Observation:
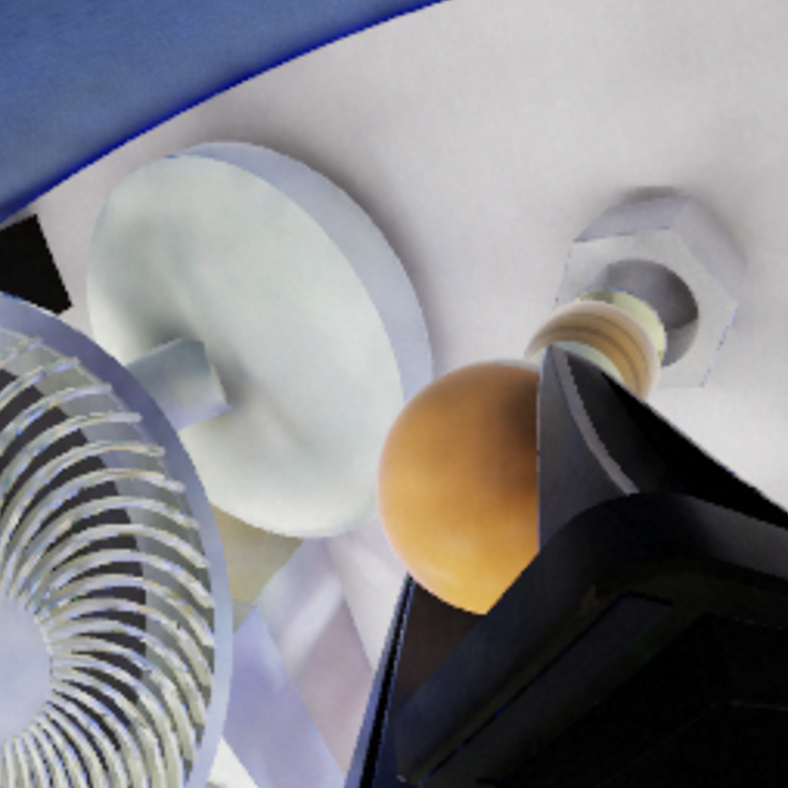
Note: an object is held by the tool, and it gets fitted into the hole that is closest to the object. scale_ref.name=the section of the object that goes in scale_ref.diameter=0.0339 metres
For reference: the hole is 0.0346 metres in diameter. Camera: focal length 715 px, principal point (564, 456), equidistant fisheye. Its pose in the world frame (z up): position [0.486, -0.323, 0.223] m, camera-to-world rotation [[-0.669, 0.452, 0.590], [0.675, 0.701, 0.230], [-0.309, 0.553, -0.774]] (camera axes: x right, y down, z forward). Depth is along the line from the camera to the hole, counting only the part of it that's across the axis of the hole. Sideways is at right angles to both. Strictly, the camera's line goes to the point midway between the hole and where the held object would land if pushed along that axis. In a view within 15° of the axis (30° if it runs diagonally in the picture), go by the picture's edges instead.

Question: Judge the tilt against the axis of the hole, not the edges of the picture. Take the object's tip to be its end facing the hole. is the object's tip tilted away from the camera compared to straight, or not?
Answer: yes

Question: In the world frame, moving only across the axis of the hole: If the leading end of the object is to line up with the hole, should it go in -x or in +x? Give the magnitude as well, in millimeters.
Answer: -x, 5.4 mm

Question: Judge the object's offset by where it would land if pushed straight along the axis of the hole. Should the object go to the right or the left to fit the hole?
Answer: It should go to the right.

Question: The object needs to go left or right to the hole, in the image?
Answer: Right

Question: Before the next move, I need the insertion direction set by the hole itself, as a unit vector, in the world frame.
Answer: [0.00, 0.00, -1.00]

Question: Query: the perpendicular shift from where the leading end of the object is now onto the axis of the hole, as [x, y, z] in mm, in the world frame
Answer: [-5.4, 1.4, 0.0]

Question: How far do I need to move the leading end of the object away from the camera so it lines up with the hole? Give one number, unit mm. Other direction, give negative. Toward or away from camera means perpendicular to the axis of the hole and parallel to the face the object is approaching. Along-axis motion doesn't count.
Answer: -4.6

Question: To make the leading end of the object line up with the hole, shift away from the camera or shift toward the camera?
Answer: Toward

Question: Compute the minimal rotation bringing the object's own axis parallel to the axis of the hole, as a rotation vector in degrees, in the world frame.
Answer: [-4, 6, 0]
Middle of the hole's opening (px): (639, 316)
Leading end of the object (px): (611, 340)
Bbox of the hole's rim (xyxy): [581, 258, 699, 369]
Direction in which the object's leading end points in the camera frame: [0.29, -0.45, 0.85]
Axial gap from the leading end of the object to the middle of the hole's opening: 12.3 mm
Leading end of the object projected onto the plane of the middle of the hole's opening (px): (622, 322)
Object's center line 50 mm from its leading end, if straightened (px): (552, 437)
